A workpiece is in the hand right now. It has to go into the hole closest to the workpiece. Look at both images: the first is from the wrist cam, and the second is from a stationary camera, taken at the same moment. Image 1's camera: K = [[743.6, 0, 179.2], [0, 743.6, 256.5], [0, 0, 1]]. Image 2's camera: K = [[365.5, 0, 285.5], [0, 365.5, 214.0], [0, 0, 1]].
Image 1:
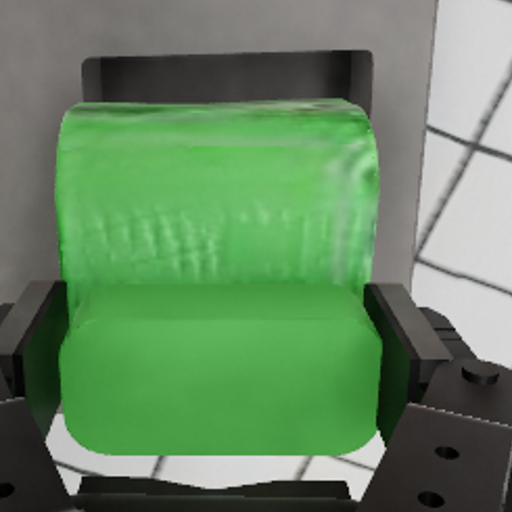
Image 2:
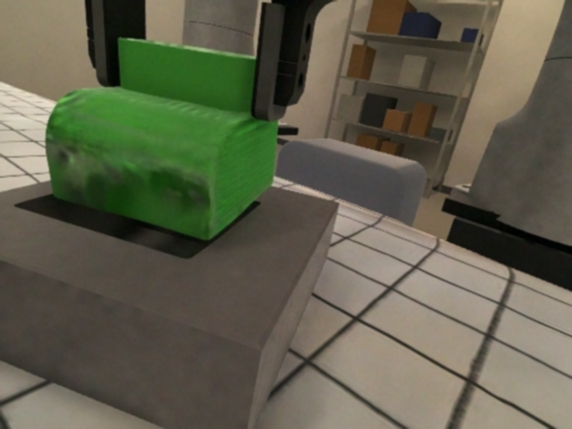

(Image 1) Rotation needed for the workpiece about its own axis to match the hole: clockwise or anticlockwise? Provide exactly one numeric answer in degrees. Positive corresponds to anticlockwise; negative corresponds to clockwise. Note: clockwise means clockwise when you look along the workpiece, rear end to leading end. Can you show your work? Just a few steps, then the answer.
Across its leading end, its midline runs from (81, 230) to (340, 229)
Matched to the hole, that would run from (81, 232) to (340, 227)
So it's rolled about 1° clockwise
Answer: 1
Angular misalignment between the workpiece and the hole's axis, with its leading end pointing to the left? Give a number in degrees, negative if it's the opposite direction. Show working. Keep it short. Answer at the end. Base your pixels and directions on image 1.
Leading end at (210, 230)
50 mm back along its center line: (211, 302)
If it were straight, that would be at (207, 325)
The difference has a component of 3.8 px to the right
At about 5.4 px/mm, that's 3.8 / 5.4 = 0.7 mm
Its rear end leans asin(0.7 / 50) = 1° that way, so its leading end points to the left
Answer: 1
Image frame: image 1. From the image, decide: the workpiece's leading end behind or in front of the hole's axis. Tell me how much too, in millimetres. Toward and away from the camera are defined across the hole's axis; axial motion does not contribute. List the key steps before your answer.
Image 1: leading end at (210, 230), hole at (226, 192)
Image 2: leading end at (178, 190), hole at (157, 203)
Let g be the gap along the axis, d the offset away from image 1's camera, and s the offset to the right in image 1
s ≈ -4.1 mm
In image 1 it looks 9.0 mm out along the axis: 0.31 g + 0.95 d + 0.03 s = 9.0
In image 2 it looks 5.9 mm out along the axis: 0.94 g + 0.29 d + 0.2 s = 5.9
Solving: g = 4.7 mm, d = 8.1 mm
Answer: 8.1 mm behind
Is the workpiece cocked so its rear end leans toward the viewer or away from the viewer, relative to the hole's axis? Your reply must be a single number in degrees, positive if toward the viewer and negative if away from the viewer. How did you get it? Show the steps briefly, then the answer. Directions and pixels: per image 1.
If it were straight, the workpiece would be seen about 21° from end-on
It's seen about 15° from end-on
Its rear end leans 21 - 15 = 6° toward the viewer, so its leading end points away from the viewer
Answer: 6
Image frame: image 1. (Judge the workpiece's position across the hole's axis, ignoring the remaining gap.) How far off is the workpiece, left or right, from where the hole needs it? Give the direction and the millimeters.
4.1 mm left
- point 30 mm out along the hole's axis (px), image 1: (228, 236)
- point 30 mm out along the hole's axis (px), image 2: (161, 129)
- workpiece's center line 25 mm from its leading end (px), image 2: (178, 131)
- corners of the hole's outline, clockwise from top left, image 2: (9, 205), (137, 170), (263, 202), (190, 260)
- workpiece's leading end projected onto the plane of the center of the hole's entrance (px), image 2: (177, 201)
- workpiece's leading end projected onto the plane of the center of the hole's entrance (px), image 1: (210, 223)
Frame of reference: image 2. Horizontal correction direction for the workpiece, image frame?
left
